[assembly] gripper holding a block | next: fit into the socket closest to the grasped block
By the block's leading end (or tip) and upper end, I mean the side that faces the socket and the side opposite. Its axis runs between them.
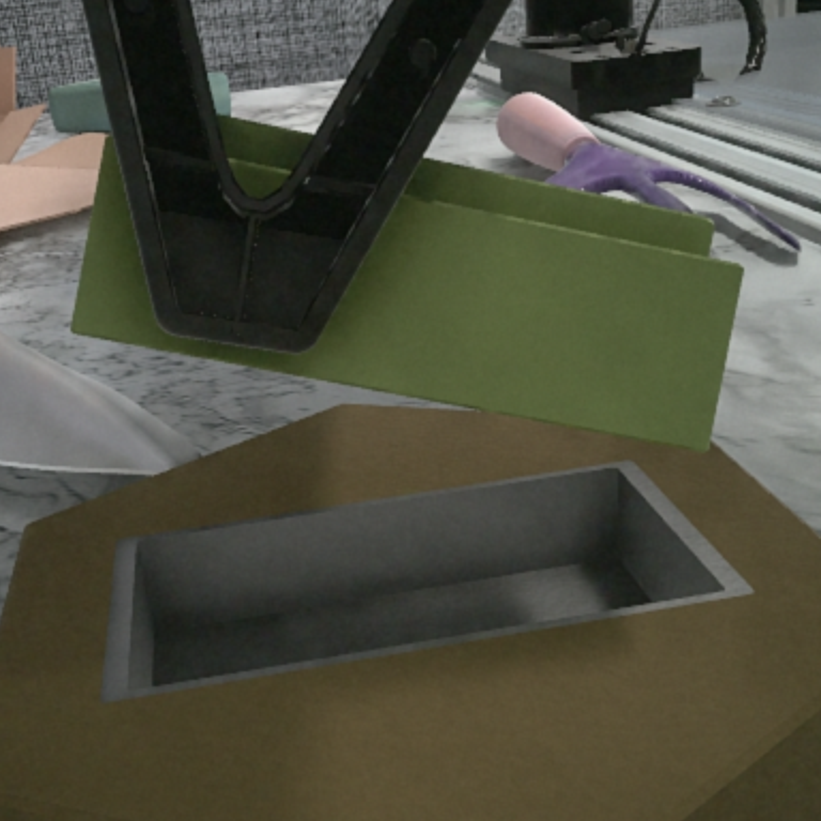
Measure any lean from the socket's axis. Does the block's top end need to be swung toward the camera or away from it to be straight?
The top end needs to be swung toward the camera.

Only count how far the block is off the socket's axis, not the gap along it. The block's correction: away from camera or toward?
Away from the camera.

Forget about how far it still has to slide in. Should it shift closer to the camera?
No

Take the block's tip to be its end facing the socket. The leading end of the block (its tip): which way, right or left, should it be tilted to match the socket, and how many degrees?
Right, 16.2°

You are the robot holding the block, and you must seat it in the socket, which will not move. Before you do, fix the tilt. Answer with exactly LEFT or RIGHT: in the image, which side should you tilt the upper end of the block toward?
LEFT

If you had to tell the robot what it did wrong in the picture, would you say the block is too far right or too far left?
I'd say it's too far left.
